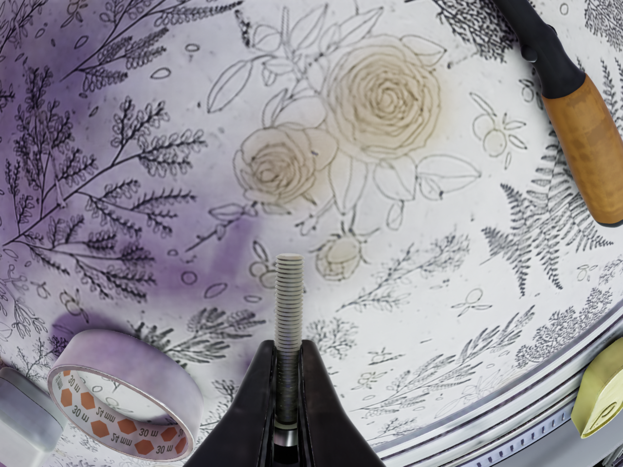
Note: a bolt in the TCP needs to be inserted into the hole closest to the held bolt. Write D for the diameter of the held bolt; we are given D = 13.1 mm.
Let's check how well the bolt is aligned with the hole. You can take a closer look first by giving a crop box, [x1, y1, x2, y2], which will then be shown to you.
[160, 247, 380, 467]
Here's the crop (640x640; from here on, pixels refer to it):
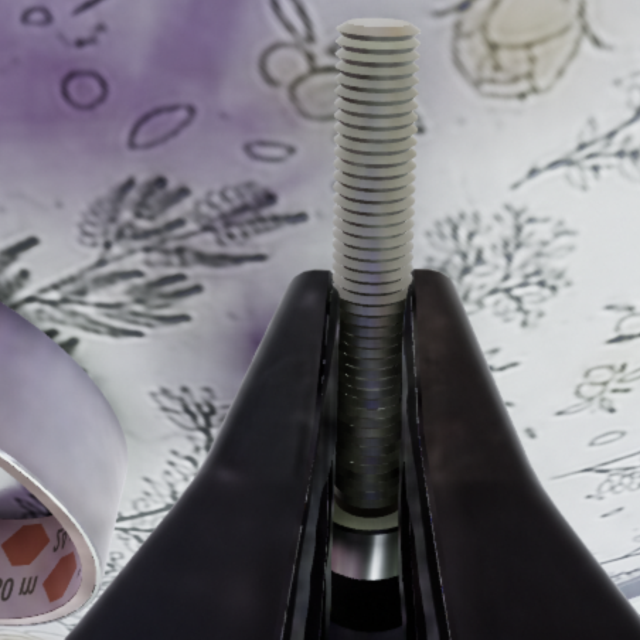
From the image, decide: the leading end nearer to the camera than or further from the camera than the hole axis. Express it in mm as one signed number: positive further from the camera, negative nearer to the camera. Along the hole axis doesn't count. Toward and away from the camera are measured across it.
0.4
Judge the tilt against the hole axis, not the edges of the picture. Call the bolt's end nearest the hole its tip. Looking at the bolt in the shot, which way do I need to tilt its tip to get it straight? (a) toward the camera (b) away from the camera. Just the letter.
b
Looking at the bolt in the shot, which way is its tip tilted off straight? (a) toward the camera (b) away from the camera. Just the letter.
a
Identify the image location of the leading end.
(369, 548)
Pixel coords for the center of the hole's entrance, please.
(370, 577)
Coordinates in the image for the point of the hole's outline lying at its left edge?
(305, 575)
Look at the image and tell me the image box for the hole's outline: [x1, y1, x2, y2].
[305, 526, 434, 631]
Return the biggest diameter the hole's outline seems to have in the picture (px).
129 px
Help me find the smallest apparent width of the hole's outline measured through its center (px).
106 px
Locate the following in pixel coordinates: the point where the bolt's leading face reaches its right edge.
(425, 548)
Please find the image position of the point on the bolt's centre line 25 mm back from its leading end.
(371, 373)
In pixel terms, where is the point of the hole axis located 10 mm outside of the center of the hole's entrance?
(370, 538)
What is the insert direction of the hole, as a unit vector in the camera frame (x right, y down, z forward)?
[-0.05, 0.91, 0.40]
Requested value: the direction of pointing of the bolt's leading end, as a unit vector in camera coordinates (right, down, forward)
[-0.04, 1.00, 0.08]
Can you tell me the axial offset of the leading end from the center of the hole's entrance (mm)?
6.9 mm
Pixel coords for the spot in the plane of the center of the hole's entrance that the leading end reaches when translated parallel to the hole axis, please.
(369, 575)
